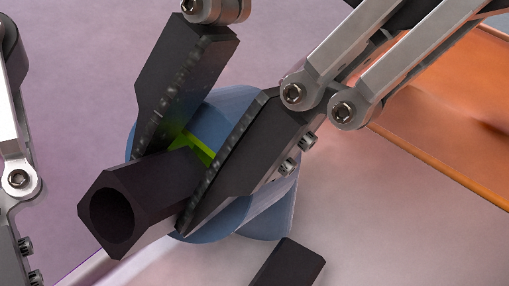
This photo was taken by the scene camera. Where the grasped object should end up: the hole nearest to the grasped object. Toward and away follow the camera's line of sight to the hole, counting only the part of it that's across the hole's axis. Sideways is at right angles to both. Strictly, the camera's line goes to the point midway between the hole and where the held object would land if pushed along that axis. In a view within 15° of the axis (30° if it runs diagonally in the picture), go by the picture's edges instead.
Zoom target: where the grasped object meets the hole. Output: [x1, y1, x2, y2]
[60, 50, 290, 280]
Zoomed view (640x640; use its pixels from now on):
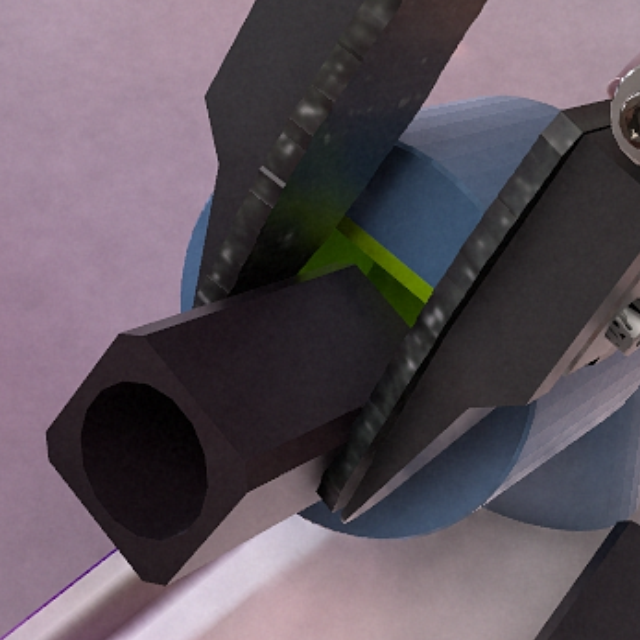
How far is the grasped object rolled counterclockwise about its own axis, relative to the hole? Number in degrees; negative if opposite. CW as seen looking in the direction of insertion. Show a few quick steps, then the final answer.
Across its leading end, its midline runs from x=310, y=305 to x=411, y=425
Matched to the hole, that would run from x=304, y=315 to x=418, y=416
So it's rolled about 10° clockwise
=> -10
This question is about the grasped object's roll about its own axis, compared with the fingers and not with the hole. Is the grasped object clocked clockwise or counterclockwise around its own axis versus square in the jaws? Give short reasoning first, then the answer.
Across its leading end, its midline runs from x=310, y=305 to x=411, y=425
Square in the fingers, that would run from x=306, y=311 to x=416, y=419
So it's rolled about 6° clockwise
=> Clockwise
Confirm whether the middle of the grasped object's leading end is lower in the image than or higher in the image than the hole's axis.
Lower
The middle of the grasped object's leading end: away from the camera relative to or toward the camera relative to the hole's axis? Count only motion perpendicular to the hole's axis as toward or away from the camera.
Toward
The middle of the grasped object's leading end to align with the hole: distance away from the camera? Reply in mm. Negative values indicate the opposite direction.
1.5
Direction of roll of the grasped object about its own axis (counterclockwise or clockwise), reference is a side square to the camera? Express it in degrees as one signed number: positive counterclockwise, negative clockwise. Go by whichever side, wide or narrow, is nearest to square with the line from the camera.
20
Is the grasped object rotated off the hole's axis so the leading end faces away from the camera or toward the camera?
Toward
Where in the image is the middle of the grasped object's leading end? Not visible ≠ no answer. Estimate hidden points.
x=360, y=364
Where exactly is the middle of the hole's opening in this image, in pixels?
x=346, y=339
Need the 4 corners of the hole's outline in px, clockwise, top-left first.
x=321, y=216, x=454, y=327, x=372, y=460, x=247, y=350
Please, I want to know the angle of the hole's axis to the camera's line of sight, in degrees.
36
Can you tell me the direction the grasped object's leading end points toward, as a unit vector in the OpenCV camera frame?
[0.46, -0.19, 0.87]
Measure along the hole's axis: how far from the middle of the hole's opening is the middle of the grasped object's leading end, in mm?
1.5 mm
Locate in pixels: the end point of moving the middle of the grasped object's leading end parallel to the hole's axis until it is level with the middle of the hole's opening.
x=367, y=361
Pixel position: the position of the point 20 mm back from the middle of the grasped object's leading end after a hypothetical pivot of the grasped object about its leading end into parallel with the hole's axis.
x=263, y=409
